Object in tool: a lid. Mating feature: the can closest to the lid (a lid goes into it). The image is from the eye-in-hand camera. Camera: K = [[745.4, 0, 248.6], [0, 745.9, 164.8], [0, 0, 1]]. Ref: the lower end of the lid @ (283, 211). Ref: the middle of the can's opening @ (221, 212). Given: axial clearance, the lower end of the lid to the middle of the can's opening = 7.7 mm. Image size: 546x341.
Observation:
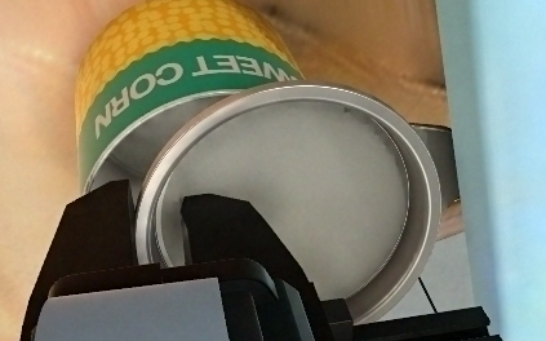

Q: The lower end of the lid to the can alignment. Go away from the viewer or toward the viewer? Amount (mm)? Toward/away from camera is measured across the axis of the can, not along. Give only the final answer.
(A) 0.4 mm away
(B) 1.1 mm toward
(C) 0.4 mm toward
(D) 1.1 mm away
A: D
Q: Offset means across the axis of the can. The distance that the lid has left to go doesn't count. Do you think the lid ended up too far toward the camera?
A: Yes
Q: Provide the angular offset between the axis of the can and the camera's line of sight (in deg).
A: 39°
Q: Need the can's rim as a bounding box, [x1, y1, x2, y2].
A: [87, 96, 348, 308]
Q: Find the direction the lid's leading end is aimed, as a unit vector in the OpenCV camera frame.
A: [-0.16, -0.43, 0.89]
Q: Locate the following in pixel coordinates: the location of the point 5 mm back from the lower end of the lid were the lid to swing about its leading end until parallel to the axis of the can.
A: (289, 226)
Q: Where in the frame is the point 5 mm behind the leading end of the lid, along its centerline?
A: (288, 223)
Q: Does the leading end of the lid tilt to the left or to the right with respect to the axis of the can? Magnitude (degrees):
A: 0°
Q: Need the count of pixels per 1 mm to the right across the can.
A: 4.6
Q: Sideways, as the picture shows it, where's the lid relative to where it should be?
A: Too far right
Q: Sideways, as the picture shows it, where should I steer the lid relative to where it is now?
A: Further left
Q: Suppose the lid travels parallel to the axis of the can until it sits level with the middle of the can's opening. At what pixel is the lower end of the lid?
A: (274, 189)
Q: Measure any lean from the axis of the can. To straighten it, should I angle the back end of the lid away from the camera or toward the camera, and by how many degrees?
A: Away from the camera, 9 degrees
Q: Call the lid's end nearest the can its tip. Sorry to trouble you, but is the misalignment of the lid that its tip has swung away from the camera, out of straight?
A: Yes
